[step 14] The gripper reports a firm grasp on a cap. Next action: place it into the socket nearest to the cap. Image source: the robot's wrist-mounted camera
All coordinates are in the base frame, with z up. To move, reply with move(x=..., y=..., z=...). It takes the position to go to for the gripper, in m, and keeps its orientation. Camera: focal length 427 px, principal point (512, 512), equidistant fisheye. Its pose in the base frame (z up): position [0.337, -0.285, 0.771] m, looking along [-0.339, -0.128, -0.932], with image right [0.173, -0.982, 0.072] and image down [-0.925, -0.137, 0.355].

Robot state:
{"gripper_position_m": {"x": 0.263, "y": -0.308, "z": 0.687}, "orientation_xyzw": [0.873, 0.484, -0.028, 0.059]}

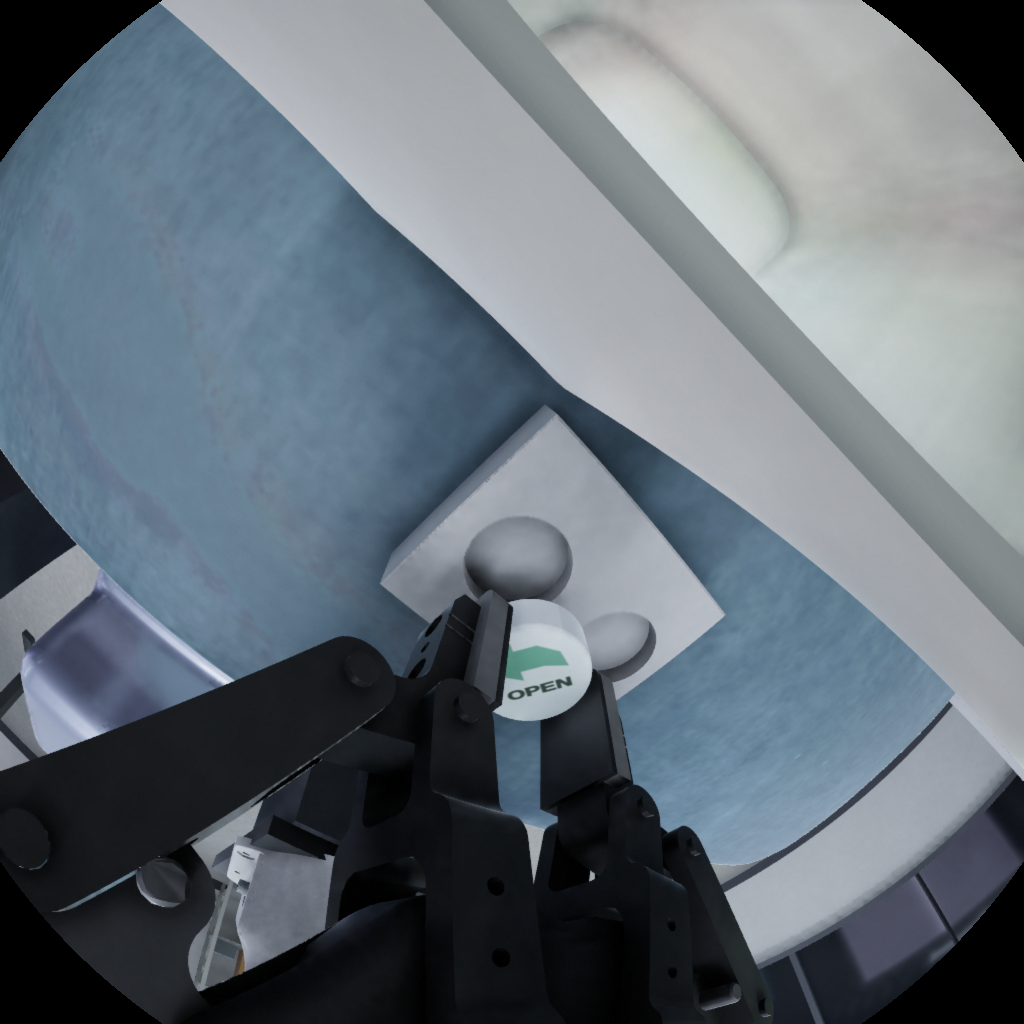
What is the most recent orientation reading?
[0.873, 0.484, -0.028, 0.059]
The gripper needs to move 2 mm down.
move(x=0.263, y=-0.308, z=0.685)
